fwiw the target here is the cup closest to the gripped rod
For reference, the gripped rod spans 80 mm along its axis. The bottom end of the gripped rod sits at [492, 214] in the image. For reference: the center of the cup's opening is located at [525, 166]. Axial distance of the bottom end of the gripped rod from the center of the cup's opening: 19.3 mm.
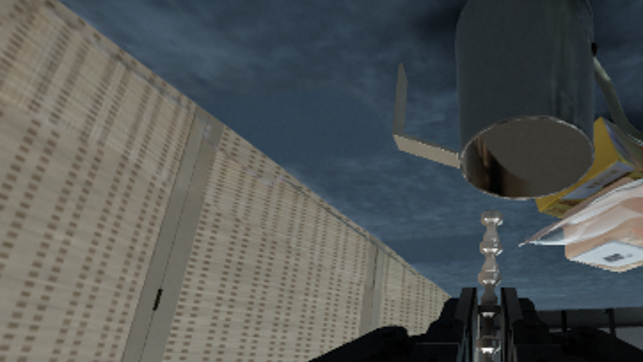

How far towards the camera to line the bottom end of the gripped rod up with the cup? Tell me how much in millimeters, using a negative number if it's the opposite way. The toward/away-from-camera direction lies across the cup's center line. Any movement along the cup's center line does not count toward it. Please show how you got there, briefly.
Leading end at [492, 214], cup at [525, 166]
Gap along the axis ≈ 19.3 mm
Pushed straight in, it lands at [491, 181]
Its miss has a component of 14.3 px farther from the camera
Scale that way ≈ 1.13 px/mm
Offset = 14.3 / 1.13 = 12.7 mm
Answer: 12.7

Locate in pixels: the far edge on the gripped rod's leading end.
[492, 219]

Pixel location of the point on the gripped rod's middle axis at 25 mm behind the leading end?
[490, 260]

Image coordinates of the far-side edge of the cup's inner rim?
[523, 198]

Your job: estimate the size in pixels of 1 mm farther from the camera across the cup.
1.2
